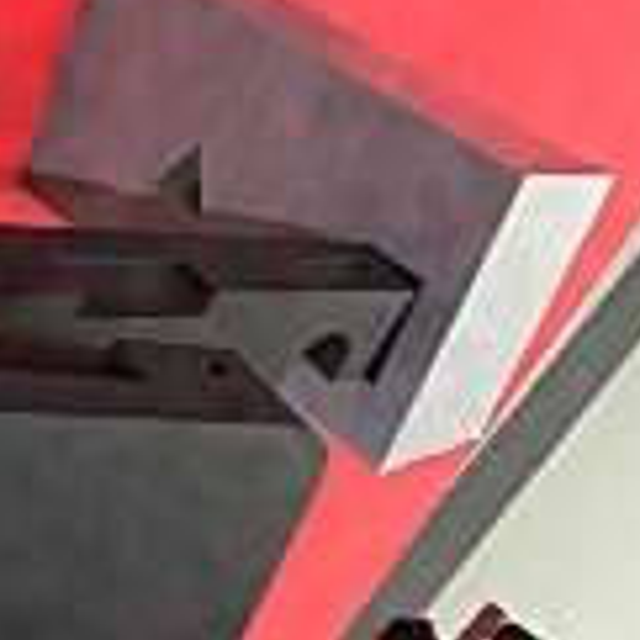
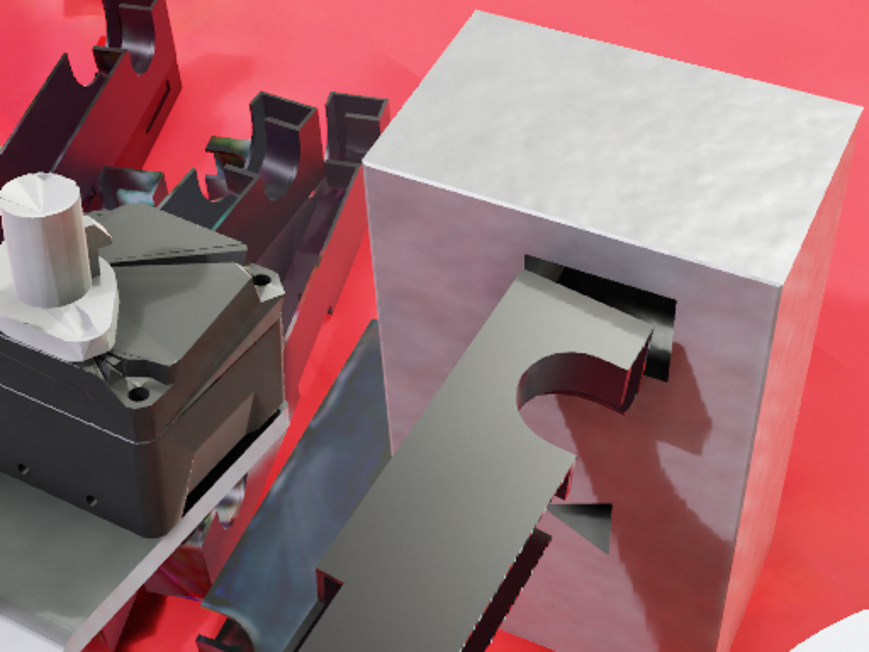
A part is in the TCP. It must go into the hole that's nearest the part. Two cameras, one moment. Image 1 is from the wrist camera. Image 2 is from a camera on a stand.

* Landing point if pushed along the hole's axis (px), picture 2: [591, 312]
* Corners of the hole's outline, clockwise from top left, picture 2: [524, 253], [676, 300], [667, 382], [524, 336]

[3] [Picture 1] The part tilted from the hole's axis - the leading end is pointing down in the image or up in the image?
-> Down

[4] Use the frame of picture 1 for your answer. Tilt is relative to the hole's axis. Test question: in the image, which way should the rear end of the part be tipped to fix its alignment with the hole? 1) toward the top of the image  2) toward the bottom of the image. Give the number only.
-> 2
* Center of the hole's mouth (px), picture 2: [597, 319]
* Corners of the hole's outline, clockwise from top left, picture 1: [353, 232], [425, 280], [374, 386], [306, 335]
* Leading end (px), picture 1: [358, 310]
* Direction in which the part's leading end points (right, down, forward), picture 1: [0.59, 0.04, 0.80]
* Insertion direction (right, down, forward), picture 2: [0.43, -0.68, 0.60]
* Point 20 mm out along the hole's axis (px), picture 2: [559, 387]
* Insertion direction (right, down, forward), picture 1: [0.60, -0.03, 0.80]
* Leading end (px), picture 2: [582, 330]

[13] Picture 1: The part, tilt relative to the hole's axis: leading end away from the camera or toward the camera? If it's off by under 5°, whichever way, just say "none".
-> none

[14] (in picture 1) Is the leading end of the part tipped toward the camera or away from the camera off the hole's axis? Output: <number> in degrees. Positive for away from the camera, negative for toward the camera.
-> 0.8

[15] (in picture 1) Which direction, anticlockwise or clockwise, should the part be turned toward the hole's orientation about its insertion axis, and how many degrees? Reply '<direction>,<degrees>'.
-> anticlockwise,5.7

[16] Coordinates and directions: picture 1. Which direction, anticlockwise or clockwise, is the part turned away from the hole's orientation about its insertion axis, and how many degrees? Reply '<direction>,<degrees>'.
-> clockwise,5.7
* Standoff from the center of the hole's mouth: 5.3 mm
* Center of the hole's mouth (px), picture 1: [363, 309]

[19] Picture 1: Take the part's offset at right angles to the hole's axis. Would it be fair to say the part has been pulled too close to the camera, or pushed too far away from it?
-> pulled

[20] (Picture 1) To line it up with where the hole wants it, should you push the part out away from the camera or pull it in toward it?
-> Push out
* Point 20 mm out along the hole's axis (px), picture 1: [319, 316]
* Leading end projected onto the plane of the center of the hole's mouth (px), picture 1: [369, 308]
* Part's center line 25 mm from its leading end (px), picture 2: [526, 417]

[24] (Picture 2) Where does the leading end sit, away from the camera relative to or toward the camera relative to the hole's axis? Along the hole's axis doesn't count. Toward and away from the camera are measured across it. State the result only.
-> Toward

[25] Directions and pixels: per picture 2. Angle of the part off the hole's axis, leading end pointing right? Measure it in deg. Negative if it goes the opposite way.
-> 2.8

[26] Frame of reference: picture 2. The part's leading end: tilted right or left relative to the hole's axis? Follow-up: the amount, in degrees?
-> 2.8° right
